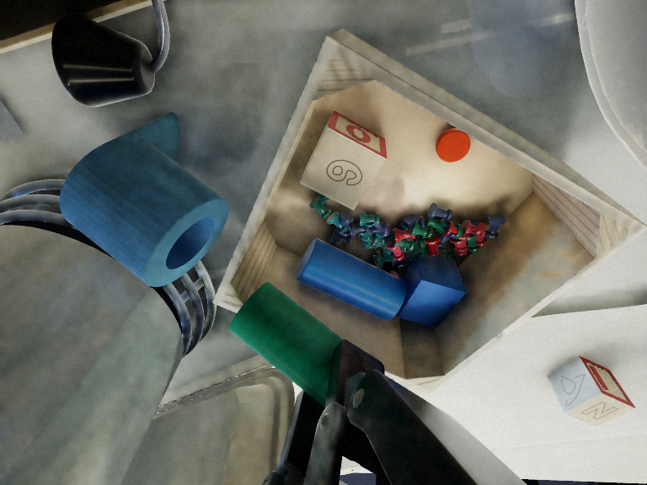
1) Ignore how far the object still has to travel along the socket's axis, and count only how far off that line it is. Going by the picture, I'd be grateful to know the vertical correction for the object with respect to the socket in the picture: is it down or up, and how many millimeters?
Up, 5.9 mm
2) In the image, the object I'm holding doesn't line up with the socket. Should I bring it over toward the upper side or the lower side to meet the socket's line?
upper
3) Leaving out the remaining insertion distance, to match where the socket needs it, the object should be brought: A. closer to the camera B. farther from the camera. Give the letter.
A
